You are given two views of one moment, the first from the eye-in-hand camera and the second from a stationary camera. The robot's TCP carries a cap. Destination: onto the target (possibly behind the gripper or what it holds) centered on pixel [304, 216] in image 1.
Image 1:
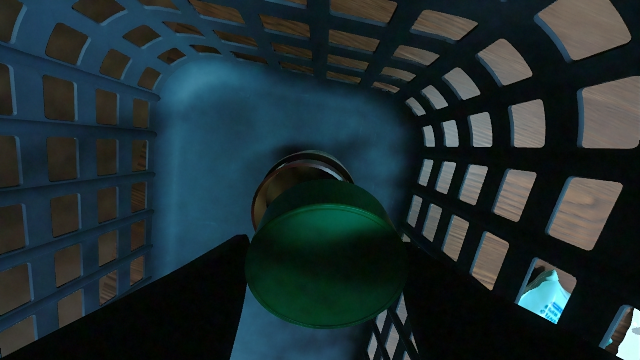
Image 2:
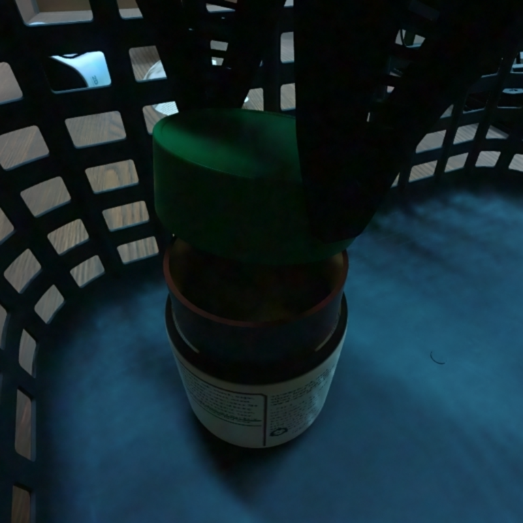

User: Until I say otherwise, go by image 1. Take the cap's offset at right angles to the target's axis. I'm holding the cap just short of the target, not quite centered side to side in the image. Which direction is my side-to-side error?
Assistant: Rightward.
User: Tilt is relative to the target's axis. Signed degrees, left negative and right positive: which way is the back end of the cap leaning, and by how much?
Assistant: +3°
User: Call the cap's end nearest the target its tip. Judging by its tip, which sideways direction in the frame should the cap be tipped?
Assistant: Right
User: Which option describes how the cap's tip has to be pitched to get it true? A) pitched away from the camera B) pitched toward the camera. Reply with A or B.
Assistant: A
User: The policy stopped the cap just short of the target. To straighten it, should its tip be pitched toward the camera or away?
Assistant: Its tip should be pitched away from the camera.
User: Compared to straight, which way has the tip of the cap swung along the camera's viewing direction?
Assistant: Toward the camera
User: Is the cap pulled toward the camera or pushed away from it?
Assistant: pushed
